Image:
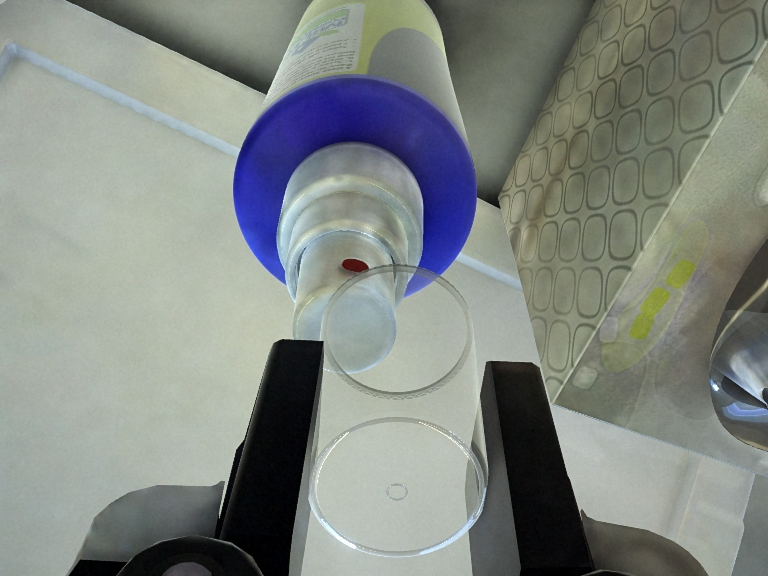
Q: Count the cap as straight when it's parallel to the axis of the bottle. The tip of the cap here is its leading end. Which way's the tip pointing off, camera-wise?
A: Away from the camera.
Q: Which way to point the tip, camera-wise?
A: Toward the camera.
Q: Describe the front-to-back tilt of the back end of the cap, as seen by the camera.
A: Leaning toward the camera
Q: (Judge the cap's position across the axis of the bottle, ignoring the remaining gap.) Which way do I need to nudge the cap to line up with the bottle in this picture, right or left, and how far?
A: Left, 8.0 mm
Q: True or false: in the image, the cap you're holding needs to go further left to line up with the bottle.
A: True
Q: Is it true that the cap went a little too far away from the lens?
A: No
